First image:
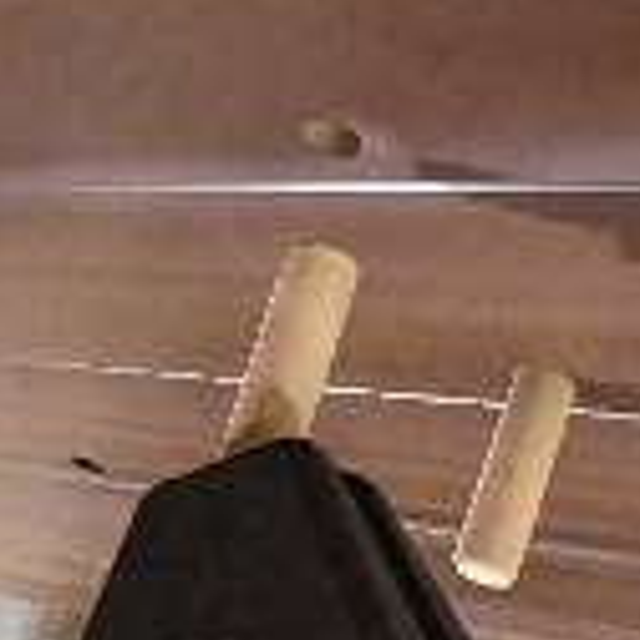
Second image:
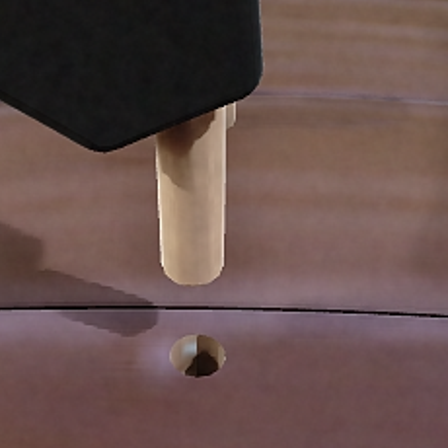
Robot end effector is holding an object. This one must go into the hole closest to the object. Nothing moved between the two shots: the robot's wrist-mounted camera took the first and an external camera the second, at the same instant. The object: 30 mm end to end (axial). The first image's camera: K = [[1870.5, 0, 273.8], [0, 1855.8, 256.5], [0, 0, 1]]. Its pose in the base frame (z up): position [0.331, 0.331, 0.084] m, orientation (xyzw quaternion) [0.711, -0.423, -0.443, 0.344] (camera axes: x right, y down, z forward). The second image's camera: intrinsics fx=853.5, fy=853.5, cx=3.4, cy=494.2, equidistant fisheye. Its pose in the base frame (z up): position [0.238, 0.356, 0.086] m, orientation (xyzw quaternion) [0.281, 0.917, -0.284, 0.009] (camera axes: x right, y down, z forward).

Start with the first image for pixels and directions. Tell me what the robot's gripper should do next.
Swing the object's rear end 2° to the left and 3° nearer to the camera, pivoting on its leading end. Shift the object 2.5 mm to the left and 2.0 mm nearer to the camera. Then slide it straight in.
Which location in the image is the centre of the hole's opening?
(335,140)
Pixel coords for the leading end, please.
(325,256)
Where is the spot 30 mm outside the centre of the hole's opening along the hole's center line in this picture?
(195,498)
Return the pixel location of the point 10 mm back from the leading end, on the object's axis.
(285,377)
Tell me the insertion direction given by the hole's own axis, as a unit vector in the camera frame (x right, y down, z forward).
[0.34, -0.87, 0.37]
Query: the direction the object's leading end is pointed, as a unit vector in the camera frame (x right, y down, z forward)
[0.31, -0.90, 0.32]
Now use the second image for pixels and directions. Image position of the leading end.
(192,270)
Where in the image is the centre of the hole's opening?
(197,355)
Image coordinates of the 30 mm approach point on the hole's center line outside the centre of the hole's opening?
(192,89)
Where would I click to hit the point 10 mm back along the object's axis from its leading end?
(191,180)
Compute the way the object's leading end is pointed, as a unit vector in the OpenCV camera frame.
[0.16, 0.57, 0.80]
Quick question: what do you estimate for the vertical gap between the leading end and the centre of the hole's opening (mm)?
8.4
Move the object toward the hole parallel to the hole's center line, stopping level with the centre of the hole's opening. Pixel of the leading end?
(193,331)
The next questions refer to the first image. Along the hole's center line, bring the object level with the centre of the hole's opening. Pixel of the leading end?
(361,162)
